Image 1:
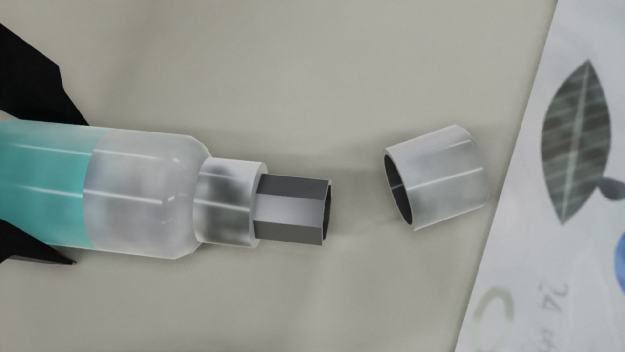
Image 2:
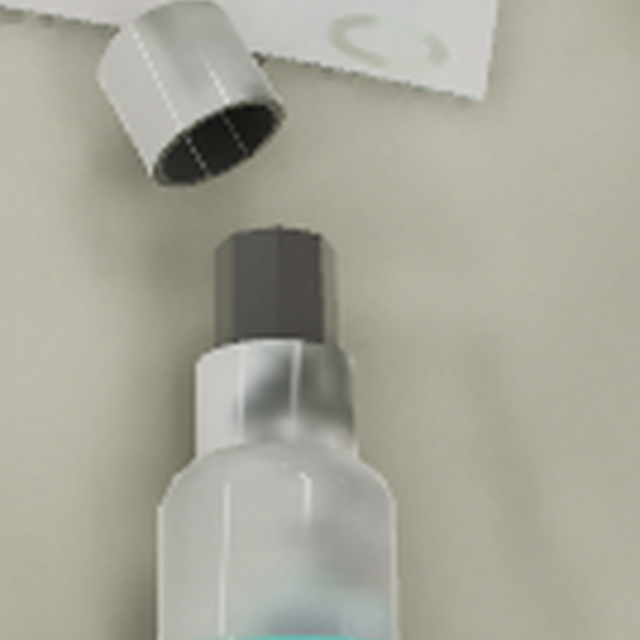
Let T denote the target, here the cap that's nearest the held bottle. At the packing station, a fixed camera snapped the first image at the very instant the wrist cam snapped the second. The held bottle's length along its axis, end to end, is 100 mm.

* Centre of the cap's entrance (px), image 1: x=397, y=189
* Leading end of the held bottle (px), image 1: x=326, y=212
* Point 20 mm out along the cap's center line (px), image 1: x=332, y=212
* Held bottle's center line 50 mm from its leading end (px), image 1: x=159, y=194
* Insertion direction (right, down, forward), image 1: [0.94, -0.33, 0.07]
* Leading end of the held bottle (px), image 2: x=274, y=250
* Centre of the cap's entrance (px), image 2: x=219, y=143
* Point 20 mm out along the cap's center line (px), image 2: x=275, y=240
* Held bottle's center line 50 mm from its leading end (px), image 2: x=278, y=553
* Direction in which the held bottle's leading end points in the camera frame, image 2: [0.00, -0.97, 0.26]
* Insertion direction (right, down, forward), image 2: [-0.45, -0.86, 0.24]
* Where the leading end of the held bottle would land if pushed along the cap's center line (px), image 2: x=215, y=146
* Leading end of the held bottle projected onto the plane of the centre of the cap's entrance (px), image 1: x=396, y=187

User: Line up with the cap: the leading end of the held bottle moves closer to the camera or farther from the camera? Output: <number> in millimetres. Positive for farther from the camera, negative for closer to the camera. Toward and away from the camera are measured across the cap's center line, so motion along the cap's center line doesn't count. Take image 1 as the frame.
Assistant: -1

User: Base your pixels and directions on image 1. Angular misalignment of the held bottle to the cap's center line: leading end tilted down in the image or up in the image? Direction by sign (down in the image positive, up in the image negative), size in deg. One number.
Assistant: 25

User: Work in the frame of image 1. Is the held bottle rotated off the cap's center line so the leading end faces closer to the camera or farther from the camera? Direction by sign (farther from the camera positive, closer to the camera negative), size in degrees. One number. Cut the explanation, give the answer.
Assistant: -10

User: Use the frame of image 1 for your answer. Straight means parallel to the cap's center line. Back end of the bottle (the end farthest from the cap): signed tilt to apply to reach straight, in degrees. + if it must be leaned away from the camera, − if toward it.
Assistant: -10°

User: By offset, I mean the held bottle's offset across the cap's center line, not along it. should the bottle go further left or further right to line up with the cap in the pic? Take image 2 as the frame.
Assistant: further right

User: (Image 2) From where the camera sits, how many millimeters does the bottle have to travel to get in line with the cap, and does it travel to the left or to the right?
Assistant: 1 mm, to the right
